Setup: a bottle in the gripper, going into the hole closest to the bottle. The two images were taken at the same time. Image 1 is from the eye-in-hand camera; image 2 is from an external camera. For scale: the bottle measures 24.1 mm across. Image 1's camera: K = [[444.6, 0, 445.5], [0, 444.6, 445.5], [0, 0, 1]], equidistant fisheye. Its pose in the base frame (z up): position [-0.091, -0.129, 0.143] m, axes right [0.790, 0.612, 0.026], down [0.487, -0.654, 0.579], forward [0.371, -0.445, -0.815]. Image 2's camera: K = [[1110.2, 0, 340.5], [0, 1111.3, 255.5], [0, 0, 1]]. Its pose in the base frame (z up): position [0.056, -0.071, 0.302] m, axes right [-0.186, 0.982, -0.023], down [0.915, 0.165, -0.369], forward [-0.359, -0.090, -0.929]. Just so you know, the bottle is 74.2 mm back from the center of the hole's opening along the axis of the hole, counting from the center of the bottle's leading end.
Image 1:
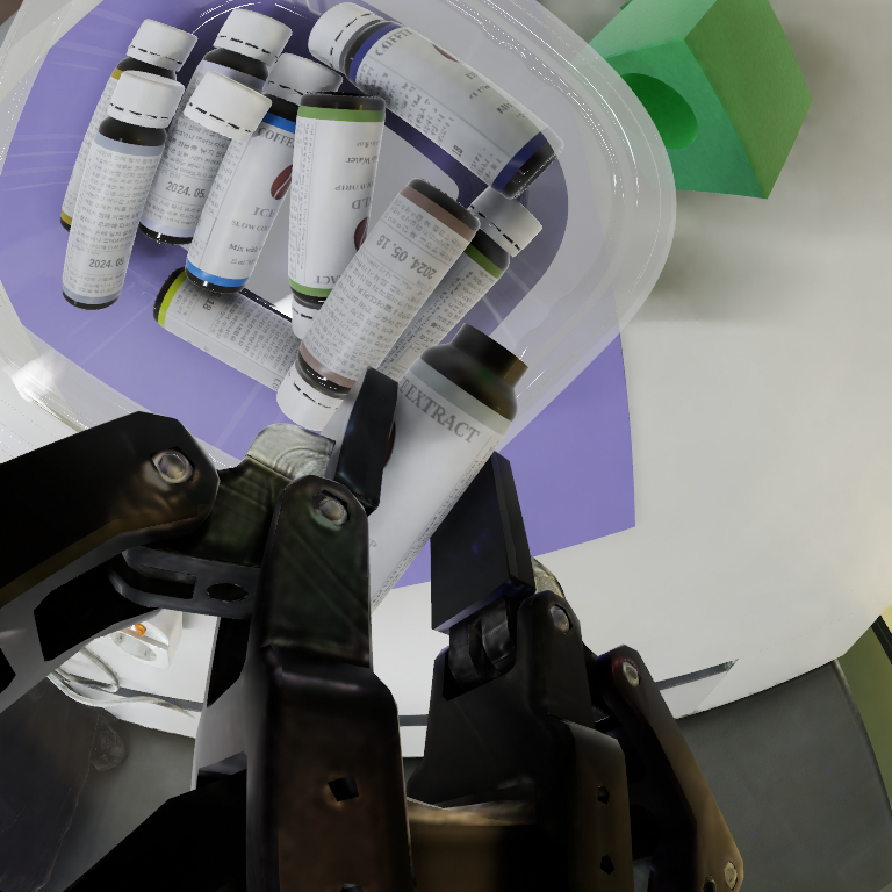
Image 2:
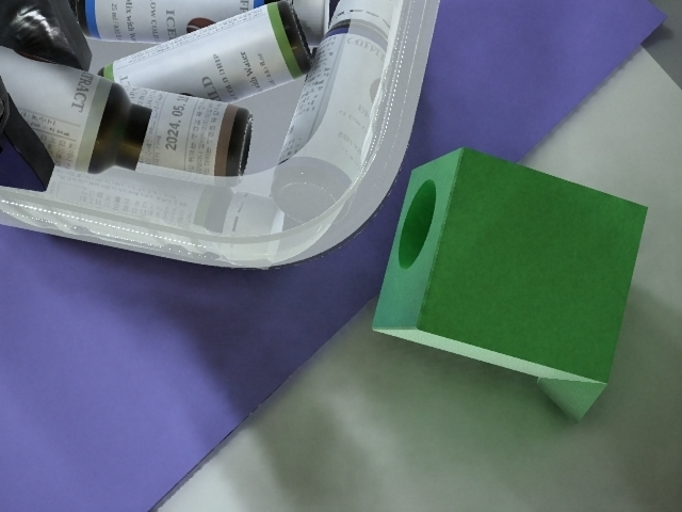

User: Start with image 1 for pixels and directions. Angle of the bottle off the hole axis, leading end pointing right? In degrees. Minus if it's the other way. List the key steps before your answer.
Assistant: Leading end at (496, 345)
30 mm back along its center line: (413, 463)
If it were straight, that would be at (413, 464)
The difference has a component of 0.0 px left
At about 4.75 px/mm, that's 0.0 / 4.75 = 0.0 mm
Its tail end leans asin(0.0 / 30) = 0° that way
=> 0
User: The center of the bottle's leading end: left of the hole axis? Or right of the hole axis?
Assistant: right
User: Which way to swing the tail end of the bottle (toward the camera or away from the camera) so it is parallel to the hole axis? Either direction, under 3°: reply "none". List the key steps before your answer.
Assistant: If it were straight, the bottle would be seen about 84° from end-on
It's seen about 86° from end-on
Its tail end leans 86 - 84 = 2° away from the camera, so its leading end points toward the camera
=> none
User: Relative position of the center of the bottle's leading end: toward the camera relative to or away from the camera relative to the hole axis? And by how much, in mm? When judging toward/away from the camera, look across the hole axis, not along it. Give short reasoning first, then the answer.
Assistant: Image 1: leading end at (496, 345), hole at (651, 112)
Image 2: leading end at (143, 140), hole at (416, 224)
Let g be the gap along the axis, d the offset away from image 1's camera, and s the offset to the right in image 1
s ≈ 2.3 mm
In image 1 it looks 53.8 mm out along the axis: 0.75 g + 0.66 d - 0.01 s = 53.8
In image 2 it looks 0.0 mm across the axis (down is positive): 0.69 d + 0.73 s = 0.0
Solving: g = 73.9 mm, d = -2.4 mm
=> toward, 2.4 mm
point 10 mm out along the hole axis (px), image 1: (635, 134)
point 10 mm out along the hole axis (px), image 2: (381, 213)
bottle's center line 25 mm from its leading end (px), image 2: (42, 110)
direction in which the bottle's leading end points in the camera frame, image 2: [0.94, 0.27, 0.21]
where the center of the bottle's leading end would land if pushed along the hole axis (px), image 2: (420, 225)
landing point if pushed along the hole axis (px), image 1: (663, 113)
